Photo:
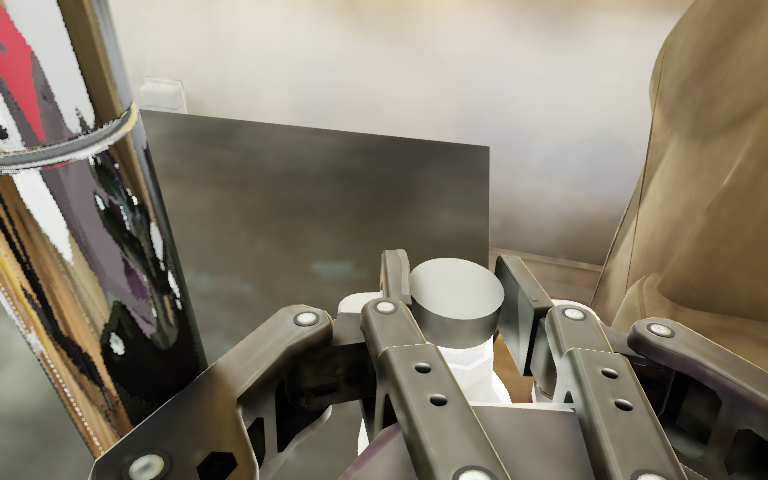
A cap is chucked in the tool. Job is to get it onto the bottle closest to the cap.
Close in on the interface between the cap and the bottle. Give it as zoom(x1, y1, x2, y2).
zoom(370, 250, 540, 420)
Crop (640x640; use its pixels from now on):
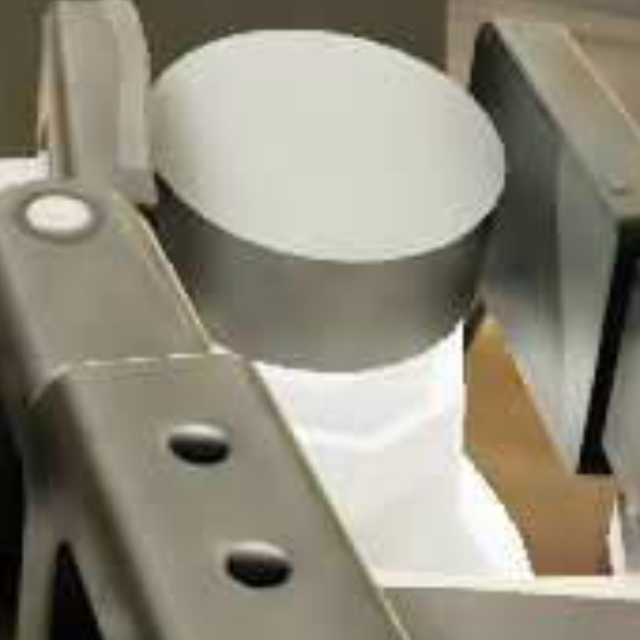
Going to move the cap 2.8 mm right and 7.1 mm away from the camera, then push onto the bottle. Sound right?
No. That move goes the wrong way. Swing the cap's rear end 4° towards the camera, pivoting on its lower end. Shift the cap 2.8 mm right and 7.1 mm towards the camera. Then push it straight on.
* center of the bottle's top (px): [323, 332]
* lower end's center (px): [303, 245]
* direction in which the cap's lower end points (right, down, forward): [-0.06, 0.83, 0.56]
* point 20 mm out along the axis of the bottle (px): [354, 158]
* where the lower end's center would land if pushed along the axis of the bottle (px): [300, 265]
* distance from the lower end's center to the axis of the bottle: 7.6 mm
